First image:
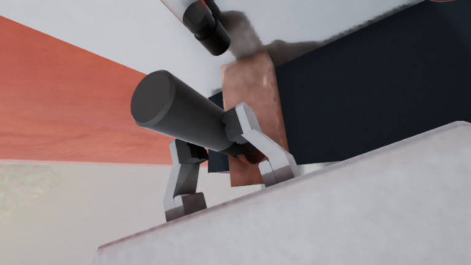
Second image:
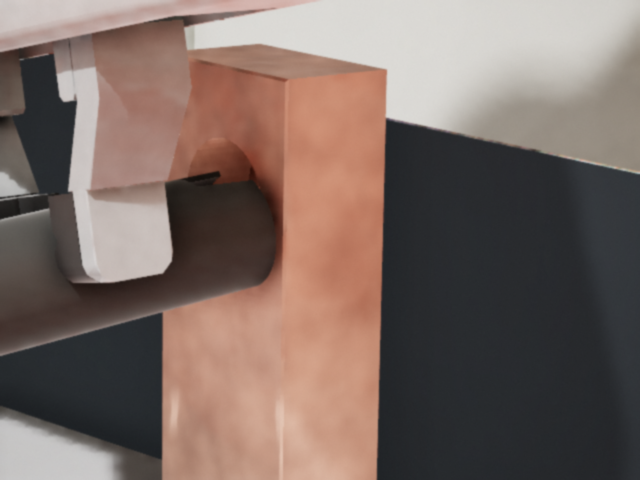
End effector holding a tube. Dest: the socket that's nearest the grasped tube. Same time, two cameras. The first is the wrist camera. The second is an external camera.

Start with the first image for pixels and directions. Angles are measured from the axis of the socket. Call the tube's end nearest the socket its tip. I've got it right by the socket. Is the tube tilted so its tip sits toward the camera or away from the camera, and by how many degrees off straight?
Tip toward the camera, 3.2°
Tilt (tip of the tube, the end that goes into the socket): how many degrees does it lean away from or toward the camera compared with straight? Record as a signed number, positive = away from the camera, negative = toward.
-3.2°
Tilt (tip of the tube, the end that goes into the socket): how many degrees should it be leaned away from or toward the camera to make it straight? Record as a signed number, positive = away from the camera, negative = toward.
3.2°
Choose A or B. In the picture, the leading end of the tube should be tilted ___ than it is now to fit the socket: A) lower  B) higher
B
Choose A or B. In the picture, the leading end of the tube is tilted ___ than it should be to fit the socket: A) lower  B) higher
A
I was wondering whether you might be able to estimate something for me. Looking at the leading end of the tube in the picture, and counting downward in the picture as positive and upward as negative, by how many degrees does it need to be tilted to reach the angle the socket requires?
-3.2°
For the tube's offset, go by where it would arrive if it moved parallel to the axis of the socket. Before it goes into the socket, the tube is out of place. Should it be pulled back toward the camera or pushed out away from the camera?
Pulled back
